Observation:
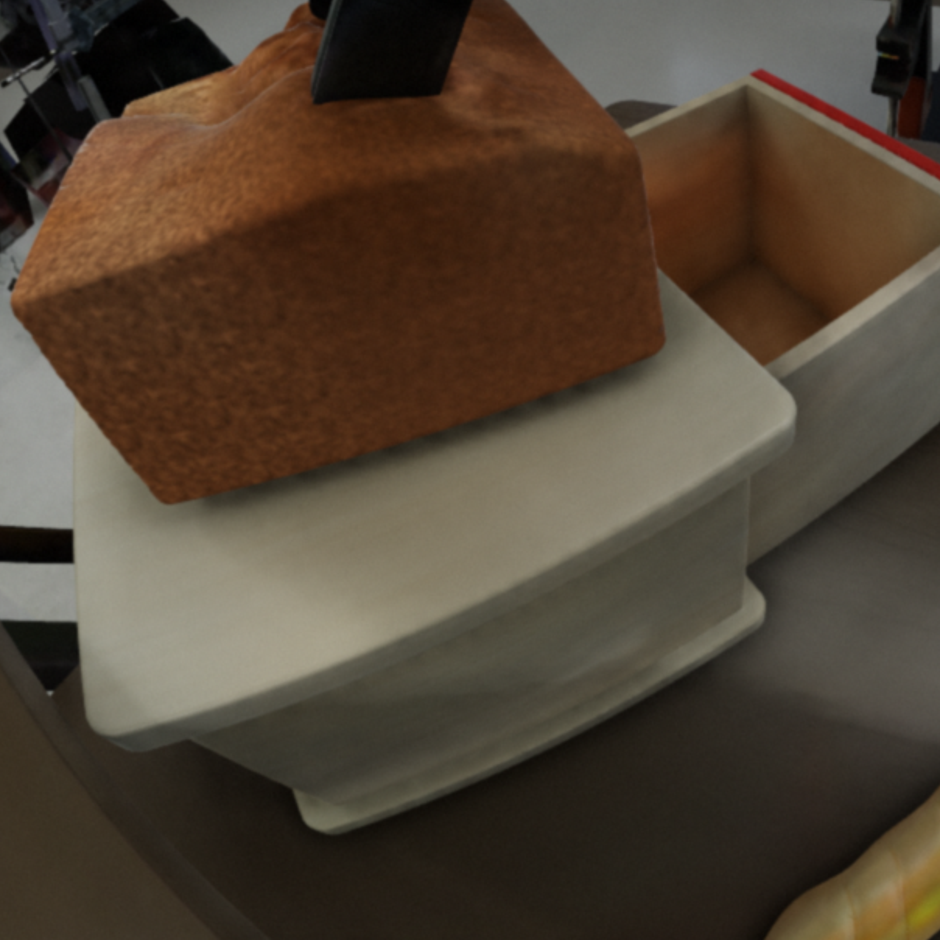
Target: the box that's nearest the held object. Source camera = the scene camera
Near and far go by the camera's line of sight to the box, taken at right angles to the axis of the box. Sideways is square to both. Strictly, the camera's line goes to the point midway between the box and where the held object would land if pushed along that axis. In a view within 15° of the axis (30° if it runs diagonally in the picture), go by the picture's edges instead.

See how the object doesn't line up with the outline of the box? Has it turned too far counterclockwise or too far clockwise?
clockwise

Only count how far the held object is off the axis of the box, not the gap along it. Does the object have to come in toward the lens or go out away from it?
in

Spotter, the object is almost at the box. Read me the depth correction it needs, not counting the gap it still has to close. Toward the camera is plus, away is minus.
+9.8 mm

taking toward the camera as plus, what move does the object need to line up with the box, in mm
+9.8 mm

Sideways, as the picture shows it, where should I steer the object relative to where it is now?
Further left

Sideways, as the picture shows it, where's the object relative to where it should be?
Too far right
